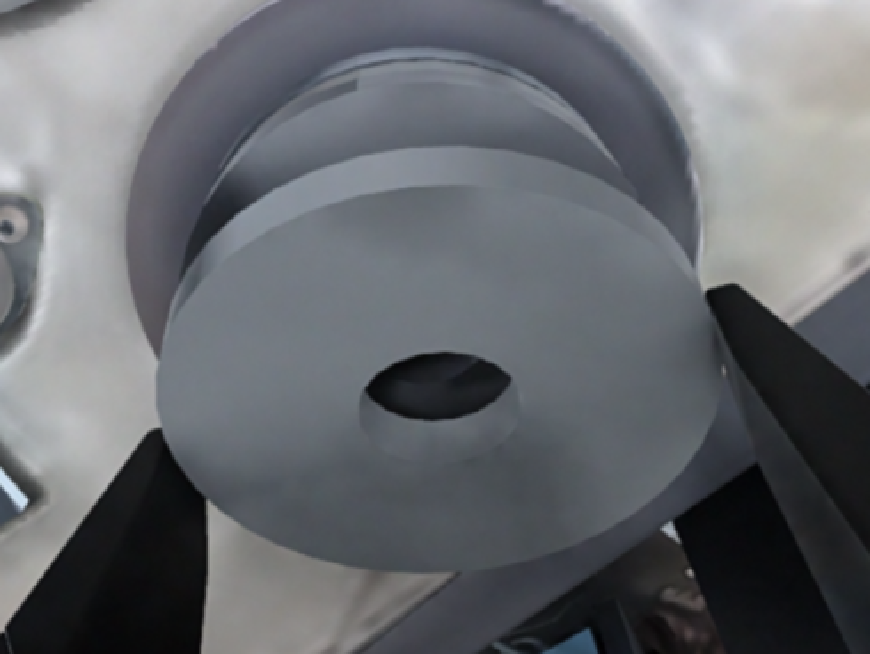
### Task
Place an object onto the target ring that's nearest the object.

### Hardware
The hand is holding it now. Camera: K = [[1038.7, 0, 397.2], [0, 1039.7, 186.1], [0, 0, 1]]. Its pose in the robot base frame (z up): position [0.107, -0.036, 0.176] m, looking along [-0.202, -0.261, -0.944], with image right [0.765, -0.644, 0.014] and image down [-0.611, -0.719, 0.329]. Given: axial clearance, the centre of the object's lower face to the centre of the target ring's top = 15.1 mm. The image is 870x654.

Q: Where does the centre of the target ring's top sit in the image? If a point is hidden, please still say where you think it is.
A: (423, 320)

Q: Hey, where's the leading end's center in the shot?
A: (436, 368)

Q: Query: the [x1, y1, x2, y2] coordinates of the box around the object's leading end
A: [165, 147, 705, 530]

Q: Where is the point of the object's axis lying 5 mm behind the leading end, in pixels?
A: (438, 395)

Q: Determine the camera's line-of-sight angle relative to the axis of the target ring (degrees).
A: 27

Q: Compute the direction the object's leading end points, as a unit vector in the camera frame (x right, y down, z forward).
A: [-0.03, -0.60, 0.80]

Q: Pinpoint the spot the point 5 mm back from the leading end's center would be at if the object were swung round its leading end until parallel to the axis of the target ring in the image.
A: (438, 386)

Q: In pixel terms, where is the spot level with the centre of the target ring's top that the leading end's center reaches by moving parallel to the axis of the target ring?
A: (431, 318)

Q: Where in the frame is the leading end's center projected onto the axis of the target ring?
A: (427, 369)

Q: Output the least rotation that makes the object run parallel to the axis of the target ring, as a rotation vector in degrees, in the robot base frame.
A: [-14, 11, 0]

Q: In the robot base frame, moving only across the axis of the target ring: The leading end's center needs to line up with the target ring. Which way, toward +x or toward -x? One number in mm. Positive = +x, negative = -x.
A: -1.1

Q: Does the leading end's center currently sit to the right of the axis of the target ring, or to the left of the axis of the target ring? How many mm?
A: 1.3 mm right

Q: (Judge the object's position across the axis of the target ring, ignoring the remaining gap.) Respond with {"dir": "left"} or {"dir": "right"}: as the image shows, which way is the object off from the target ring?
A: {"dir": "right"}

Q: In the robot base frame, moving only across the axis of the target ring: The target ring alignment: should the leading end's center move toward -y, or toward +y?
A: +y

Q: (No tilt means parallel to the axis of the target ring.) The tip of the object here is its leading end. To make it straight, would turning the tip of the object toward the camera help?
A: No

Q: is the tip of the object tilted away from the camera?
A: no

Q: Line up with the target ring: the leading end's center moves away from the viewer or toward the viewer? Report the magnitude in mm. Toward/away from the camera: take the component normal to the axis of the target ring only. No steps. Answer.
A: 0.1 mm away
